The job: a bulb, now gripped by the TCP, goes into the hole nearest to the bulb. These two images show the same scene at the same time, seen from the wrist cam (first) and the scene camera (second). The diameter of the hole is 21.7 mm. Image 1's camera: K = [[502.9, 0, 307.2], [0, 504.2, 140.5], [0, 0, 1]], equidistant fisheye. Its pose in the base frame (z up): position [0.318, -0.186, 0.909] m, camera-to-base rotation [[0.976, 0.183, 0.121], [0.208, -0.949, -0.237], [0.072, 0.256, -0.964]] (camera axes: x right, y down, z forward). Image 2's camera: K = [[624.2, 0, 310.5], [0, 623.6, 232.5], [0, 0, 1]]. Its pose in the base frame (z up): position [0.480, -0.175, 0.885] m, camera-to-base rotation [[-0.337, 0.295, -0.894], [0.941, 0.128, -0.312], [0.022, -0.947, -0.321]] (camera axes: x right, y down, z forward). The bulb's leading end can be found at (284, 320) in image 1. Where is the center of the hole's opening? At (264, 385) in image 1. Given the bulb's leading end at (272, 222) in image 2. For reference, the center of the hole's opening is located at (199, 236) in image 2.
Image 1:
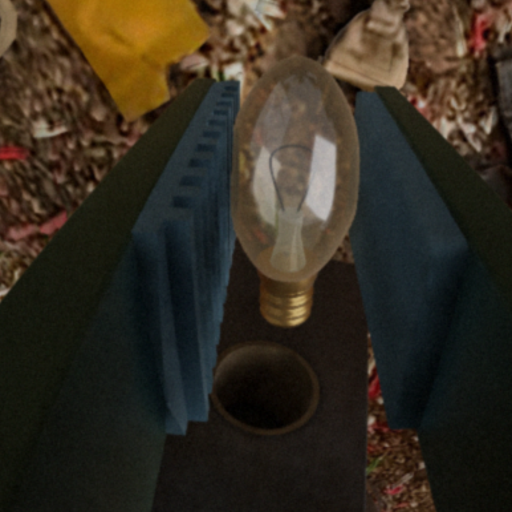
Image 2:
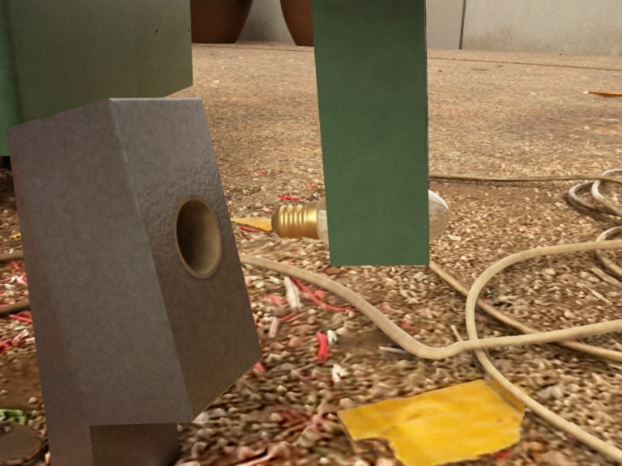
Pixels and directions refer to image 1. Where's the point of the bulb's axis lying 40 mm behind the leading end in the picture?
(297, 110)
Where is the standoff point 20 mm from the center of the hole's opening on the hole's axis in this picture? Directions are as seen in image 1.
(281, 332)
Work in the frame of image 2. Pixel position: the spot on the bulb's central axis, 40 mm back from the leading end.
(420, 216)
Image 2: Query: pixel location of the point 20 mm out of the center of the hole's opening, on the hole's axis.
(259, 226)
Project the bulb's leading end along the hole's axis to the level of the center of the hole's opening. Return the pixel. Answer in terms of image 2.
(199, 235)
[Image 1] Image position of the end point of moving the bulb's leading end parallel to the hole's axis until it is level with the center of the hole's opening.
(263, 386)
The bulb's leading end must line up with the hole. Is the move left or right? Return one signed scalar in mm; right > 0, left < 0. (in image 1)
0
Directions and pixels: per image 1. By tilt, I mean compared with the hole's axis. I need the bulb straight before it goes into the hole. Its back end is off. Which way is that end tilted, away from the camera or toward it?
Away from the camera.
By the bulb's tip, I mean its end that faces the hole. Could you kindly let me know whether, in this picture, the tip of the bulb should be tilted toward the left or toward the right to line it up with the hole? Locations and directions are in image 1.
The tip should be tilted toward the left.
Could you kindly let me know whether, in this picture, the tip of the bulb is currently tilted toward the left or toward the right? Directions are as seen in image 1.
The tip is tilted toward the right.
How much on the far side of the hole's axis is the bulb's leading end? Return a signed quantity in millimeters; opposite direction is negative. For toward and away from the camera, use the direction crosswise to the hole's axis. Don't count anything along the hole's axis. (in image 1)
0
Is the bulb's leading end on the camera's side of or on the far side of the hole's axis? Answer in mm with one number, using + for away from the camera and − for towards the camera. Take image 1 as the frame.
0
